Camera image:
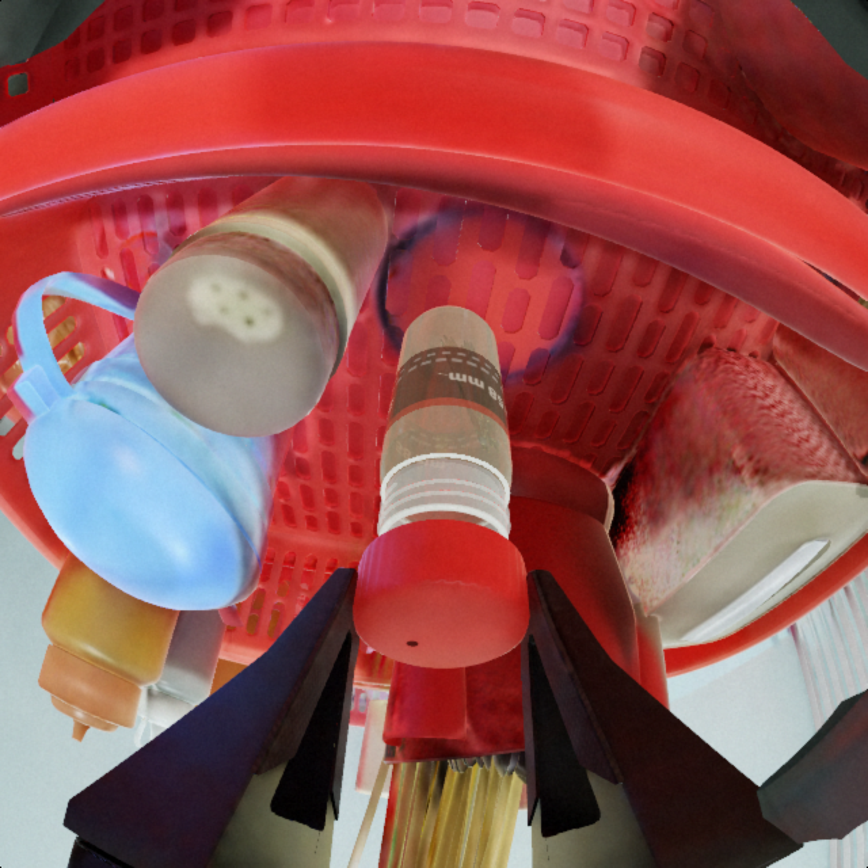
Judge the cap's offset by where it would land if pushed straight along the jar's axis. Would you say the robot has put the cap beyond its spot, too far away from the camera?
Yes
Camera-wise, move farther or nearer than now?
Nearer
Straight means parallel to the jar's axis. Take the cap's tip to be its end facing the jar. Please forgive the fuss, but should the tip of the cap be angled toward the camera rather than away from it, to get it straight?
Yes
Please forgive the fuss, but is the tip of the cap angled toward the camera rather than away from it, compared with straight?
No
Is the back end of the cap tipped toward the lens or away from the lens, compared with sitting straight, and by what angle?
Toward the lens, 11°
